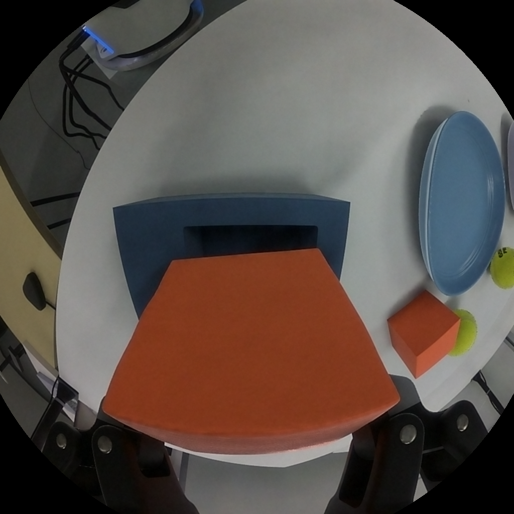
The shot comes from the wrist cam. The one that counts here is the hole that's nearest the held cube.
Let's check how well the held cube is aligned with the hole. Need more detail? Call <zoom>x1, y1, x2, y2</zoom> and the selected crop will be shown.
<zoom>80, 130, 400, 450</zoom>
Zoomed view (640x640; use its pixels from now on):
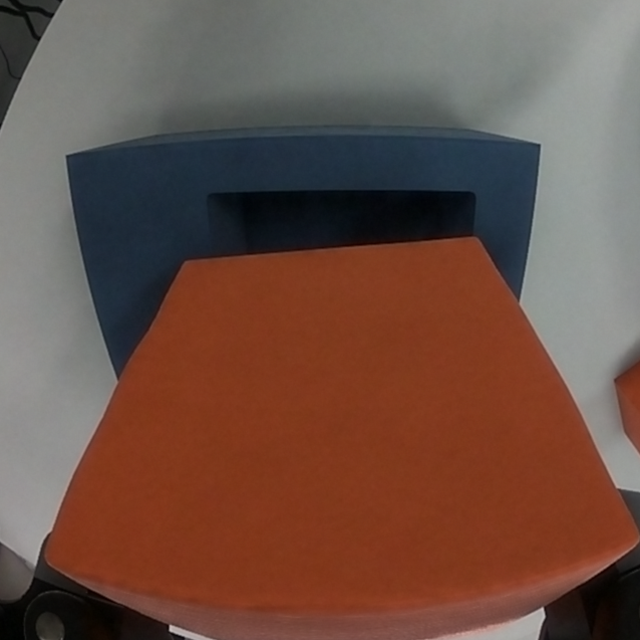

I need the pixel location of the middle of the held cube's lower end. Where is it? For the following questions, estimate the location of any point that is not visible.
(341, 361)

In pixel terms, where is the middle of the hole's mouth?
(342, 320)

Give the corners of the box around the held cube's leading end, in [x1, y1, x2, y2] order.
[183, 234, 477, 437]

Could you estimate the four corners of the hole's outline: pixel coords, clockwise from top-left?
(205, 193), (477, 191), (447, 410), (239, 413)

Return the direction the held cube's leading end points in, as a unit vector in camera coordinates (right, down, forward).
[-0.04, -0.50, 0.86]

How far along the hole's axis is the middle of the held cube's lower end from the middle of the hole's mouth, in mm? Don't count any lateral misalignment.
6.8 mm

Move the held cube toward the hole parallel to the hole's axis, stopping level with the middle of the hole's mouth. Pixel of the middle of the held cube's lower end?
(341, 345)

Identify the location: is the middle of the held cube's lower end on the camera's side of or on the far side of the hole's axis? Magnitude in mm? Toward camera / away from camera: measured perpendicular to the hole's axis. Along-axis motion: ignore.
Far side, 7.3 mm

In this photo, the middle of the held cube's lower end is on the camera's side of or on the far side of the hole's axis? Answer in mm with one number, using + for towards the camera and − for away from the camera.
-7.3

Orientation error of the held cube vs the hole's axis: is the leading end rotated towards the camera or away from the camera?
Towards

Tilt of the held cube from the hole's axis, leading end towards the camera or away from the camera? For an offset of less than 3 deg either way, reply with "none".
Towards

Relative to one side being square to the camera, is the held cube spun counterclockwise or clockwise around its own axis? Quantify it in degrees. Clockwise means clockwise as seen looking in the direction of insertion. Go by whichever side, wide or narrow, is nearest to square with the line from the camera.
Counterclockwise, 4 deg

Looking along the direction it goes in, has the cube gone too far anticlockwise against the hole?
Yes

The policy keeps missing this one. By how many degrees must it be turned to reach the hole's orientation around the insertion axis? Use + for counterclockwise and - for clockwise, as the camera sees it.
-5°

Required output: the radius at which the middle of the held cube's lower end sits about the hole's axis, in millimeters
7.3 mm
